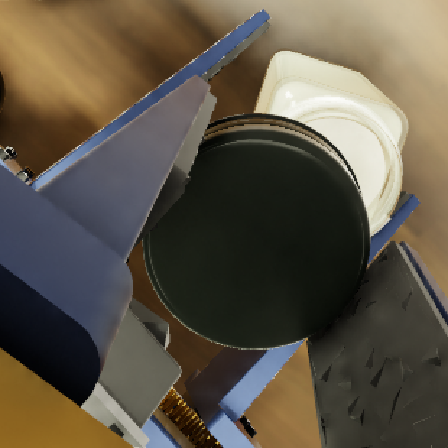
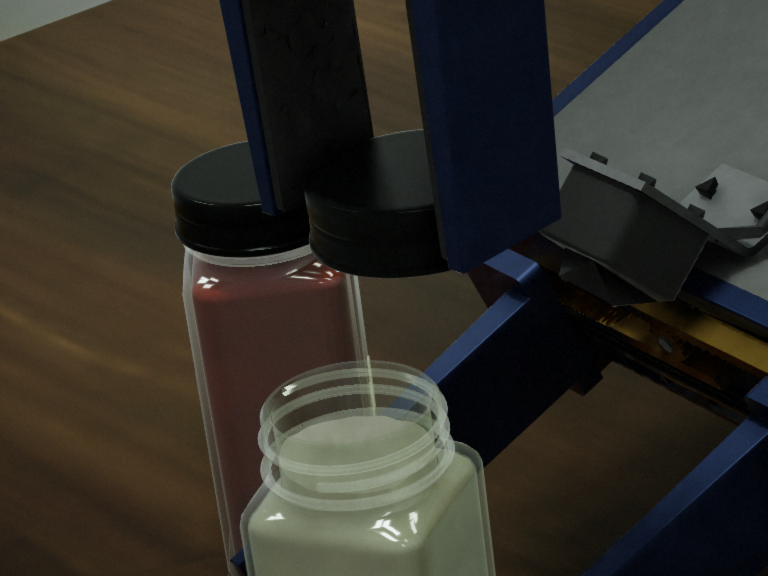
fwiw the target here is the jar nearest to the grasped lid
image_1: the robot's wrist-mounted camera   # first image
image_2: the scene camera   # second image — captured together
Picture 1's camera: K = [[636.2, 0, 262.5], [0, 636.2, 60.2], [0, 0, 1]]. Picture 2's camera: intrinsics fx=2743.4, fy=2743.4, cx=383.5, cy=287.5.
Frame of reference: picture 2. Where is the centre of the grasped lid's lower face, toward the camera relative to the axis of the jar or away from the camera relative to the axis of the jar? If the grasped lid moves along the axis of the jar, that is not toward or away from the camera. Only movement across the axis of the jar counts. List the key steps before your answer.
Picture 2: leading end at [418, 230], jar at [349, 401]
Picture 1: leading end at [256, 217], jar at [331, 179]
Let g be the gap along the axis, d the offset away from picture 2's camera, and s the offset to the right in picture 2
s ≈ 17.4 mm
In picture 2 it looks 30.0 mm out along the axis: 0.88 g + 0.47 d - 0.01 s = 30.0
In picture 1 it looks 2.5 mm out along the axis: 0.3 g + 0.94 d - 0.16 s = 2.5
Solving: g = 37.7 mm, d = -6.4 mm
Answer: toward
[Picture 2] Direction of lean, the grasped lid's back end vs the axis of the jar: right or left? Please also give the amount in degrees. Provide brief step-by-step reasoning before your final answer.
Leading end at [418, 230]
10 mm back along its center line: [411, 182]
If it were straight, that would be at [412, 182]
The difference has a component of 1.2 px left
At about 5.37 px/mm, that's 1.2 / 5.37 = 0.2 mm
Its back end leans asin(0.2 / 10) = 1° that way, so its leading end points right
Answer: left, 1°
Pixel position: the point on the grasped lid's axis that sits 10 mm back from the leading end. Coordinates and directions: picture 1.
[256, 238]
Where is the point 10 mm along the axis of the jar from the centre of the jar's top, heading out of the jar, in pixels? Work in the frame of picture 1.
[335, 192]
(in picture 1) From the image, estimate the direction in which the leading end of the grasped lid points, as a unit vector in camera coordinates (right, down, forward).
[-0.01, -0.11, 0.99]
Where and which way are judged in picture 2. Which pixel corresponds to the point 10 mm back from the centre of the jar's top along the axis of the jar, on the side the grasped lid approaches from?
[343, 356]
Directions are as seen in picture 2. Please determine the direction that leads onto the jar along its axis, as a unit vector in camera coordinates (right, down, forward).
[0.12, 0.89, 0.43]
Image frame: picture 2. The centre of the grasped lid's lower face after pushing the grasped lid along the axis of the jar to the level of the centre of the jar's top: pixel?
[440, 405]
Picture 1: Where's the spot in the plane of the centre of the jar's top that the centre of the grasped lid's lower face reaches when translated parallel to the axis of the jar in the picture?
[259, 164]
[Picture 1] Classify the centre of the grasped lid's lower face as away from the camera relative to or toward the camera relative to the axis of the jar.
toward
